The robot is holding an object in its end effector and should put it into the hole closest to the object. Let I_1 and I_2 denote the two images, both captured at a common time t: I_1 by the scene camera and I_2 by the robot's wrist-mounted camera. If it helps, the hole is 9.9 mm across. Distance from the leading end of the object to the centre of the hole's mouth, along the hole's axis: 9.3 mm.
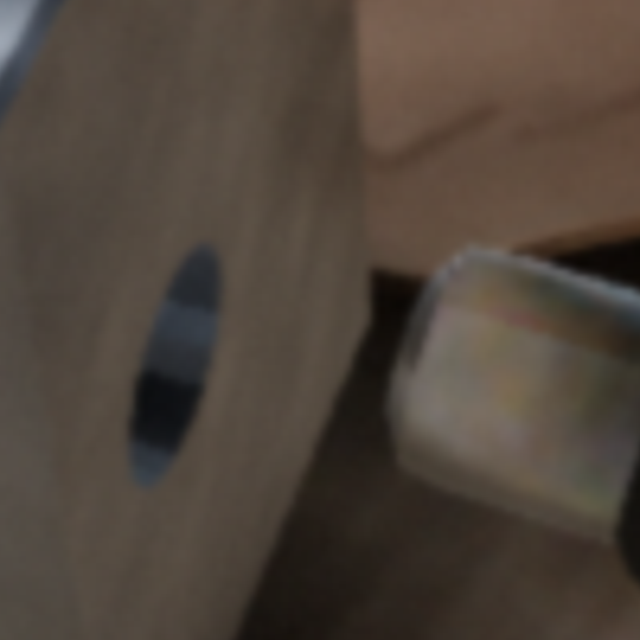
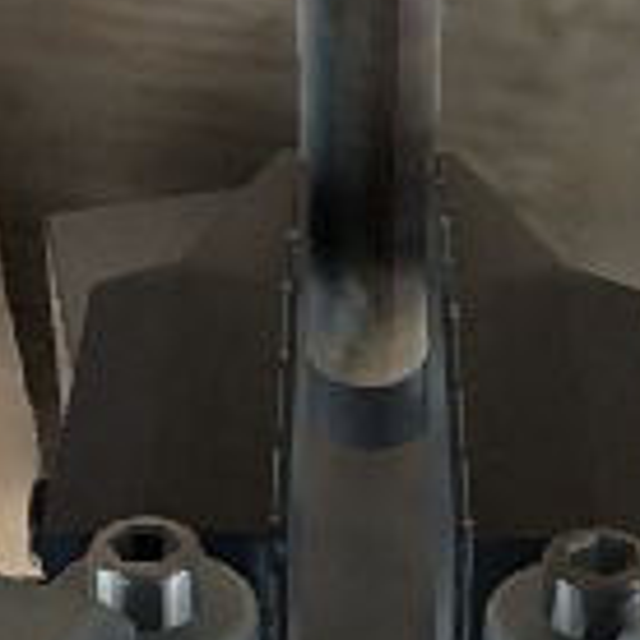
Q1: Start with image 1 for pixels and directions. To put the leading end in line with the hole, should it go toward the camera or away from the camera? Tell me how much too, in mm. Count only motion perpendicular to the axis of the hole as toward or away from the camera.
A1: Away, 2.1 mm
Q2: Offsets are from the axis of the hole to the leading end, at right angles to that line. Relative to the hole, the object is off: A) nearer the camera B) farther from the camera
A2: A
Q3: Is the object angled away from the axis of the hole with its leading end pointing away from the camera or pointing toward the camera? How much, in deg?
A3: Toward, 3 degrees
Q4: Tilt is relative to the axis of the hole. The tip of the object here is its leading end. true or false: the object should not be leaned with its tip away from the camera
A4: false
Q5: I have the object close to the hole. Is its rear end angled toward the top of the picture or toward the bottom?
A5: Bottom
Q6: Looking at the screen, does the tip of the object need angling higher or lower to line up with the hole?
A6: Lower
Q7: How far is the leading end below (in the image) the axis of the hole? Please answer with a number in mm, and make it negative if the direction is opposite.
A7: -3.0
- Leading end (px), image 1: [411, 348]
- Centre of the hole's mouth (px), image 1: [176, 366]
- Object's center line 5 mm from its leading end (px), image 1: [538, 389]
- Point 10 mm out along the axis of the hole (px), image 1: [420, 432]
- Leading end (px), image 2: [366, 353]
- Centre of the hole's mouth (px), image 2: [372, 398]
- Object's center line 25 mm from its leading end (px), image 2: [370, 82]
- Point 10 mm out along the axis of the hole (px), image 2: [373, 309]
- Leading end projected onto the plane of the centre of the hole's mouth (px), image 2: [365, 436]
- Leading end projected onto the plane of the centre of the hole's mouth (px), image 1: [182, 287]
